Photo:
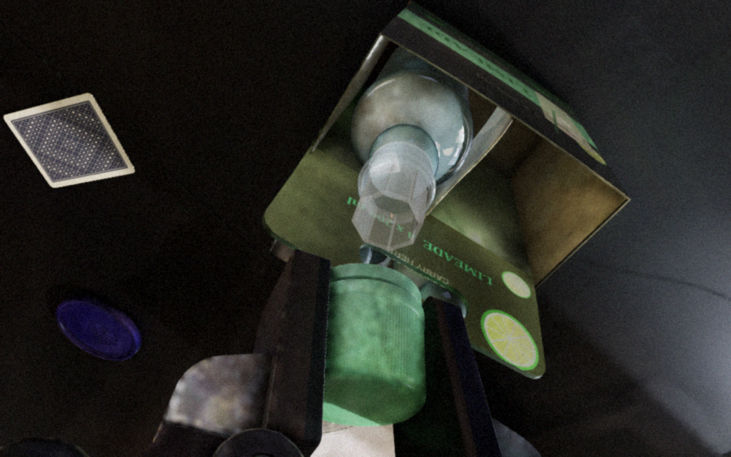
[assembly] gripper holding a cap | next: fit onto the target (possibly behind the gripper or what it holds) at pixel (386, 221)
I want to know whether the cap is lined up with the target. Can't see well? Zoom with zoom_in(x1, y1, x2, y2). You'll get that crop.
zoom_in(170, 77, 550, 457)
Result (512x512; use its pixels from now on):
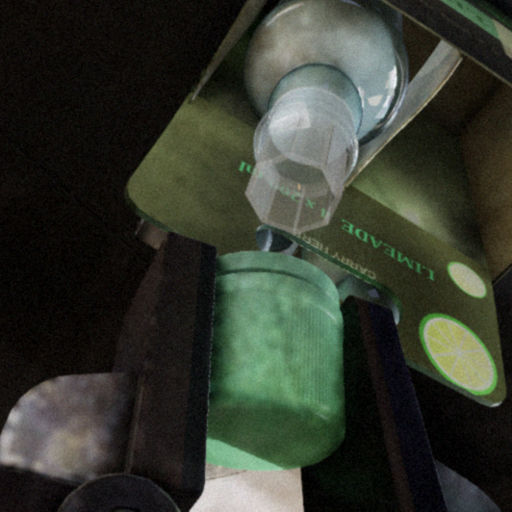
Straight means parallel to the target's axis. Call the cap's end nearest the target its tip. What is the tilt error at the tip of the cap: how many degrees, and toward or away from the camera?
10° toward the camera
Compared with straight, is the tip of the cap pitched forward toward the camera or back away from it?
The tip is pitched forward toward the camera.
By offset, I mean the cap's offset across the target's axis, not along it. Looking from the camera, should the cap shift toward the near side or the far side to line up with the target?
Far side
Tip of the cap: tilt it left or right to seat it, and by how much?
Right by 10°
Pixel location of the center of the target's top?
(292, 195)
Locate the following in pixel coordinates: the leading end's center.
(261, 299)
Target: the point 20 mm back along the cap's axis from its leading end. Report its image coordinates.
(253, 420)
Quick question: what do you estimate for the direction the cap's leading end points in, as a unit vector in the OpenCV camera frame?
[0.05, -0.72, 0.70]
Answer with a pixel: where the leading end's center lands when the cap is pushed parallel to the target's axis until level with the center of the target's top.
(292, 186)
